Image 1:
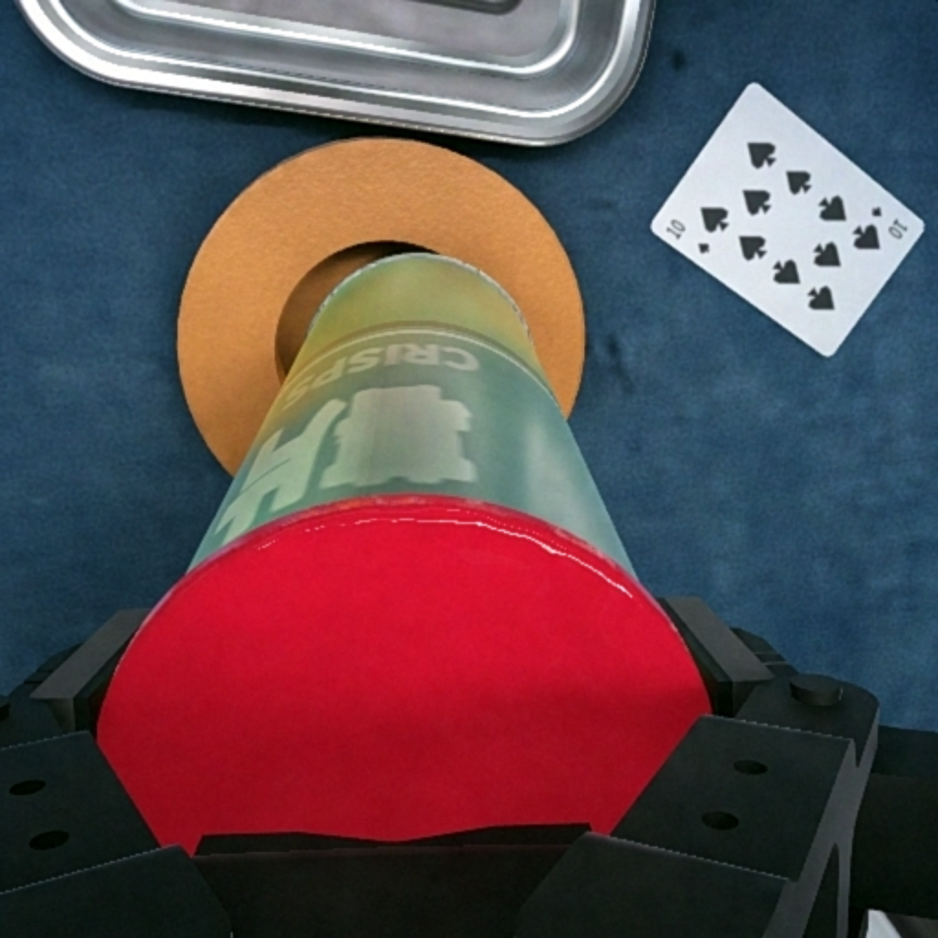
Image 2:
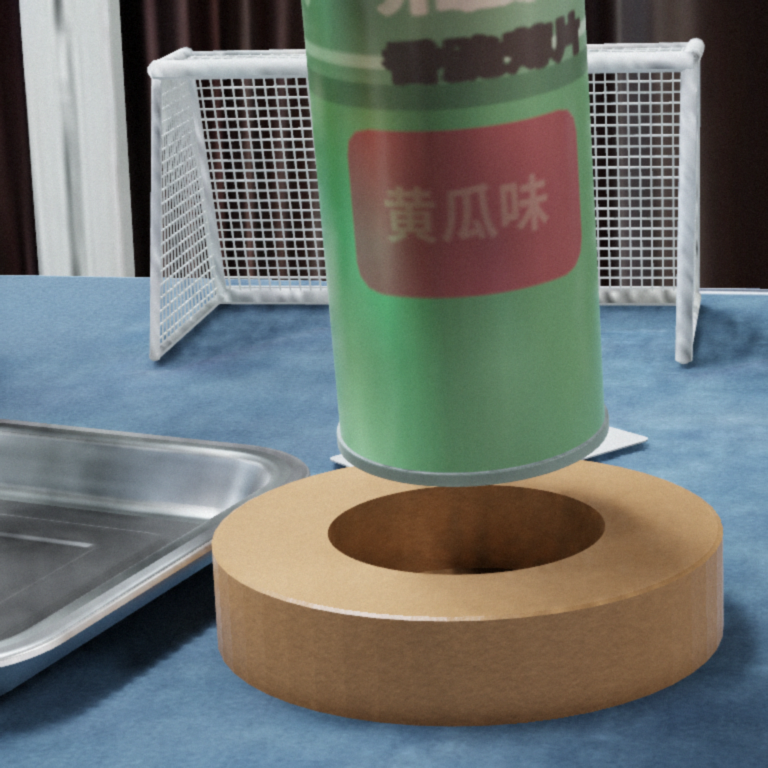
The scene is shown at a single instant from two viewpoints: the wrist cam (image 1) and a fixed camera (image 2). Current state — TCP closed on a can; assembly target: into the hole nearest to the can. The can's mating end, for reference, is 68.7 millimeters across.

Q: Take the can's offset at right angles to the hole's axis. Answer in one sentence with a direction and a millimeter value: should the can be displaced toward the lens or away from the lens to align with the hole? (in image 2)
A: It should be displaced 7.5 mm toward the lens.

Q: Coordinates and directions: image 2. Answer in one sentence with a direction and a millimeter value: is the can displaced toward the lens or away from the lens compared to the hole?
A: It is displaced 7.5 mm away from the lens.

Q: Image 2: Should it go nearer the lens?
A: Yes

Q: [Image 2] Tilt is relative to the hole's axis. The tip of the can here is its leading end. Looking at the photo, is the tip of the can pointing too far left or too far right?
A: It's pointing too far right.

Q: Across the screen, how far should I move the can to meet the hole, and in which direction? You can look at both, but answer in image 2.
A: 2.5 mm to the left

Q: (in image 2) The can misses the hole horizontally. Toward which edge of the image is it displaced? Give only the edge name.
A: right

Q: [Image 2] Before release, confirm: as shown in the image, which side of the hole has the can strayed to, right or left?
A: Right

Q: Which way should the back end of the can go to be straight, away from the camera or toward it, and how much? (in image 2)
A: Away from the camera, 6 degrees.

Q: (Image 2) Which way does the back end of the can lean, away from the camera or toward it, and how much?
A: Toward the camera, 6 degrees.

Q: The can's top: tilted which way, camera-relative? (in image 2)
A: Toward the camera.
